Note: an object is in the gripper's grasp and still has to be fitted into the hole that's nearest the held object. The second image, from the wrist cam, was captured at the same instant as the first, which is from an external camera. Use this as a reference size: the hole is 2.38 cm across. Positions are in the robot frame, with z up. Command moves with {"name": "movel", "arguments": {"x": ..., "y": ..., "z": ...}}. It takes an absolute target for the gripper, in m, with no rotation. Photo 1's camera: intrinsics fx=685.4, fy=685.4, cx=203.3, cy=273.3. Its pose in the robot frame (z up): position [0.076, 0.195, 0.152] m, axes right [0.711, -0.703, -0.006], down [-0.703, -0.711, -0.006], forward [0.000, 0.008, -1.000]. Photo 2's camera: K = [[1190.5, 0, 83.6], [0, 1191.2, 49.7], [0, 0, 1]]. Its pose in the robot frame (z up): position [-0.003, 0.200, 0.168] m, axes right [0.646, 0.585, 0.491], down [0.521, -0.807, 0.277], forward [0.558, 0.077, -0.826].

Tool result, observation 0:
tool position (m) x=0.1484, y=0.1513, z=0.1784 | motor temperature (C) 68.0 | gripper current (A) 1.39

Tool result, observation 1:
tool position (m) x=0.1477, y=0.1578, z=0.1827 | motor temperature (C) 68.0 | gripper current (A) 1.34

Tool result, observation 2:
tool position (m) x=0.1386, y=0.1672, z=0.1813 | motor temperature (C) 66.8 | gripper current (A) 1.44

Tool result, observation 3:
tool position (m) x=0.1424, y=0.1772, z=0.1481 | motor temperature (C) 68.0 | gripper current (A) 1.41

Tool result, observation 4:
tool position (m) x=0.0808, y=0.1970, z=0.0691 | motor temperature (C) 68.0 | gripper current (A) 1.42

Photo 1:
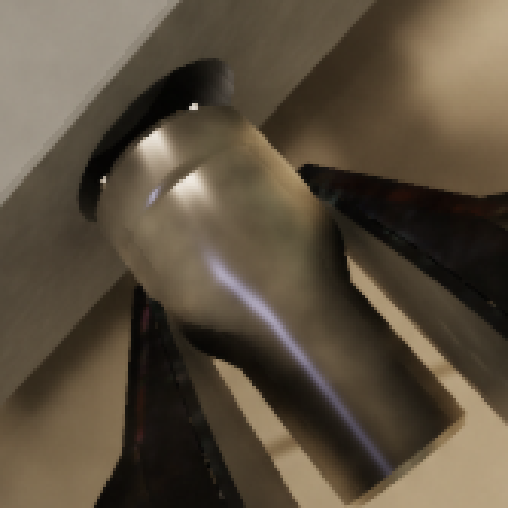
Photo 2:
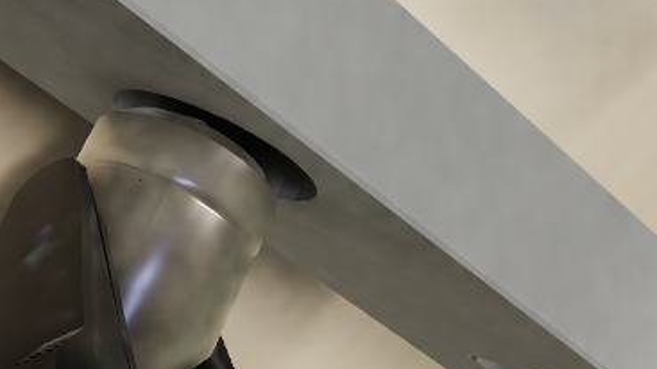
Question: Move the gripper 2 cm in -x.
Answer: {"name": "movel", "arguments": {"x": 0.0608, "y": 0.1970, "z": 0.0691}}
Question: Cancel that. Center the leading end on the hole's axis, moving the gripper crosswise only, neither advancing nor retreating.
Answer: {"name": "movel", "arguments": {"x": 0.0819, "y": 0.1973, "z": 0.0703}}
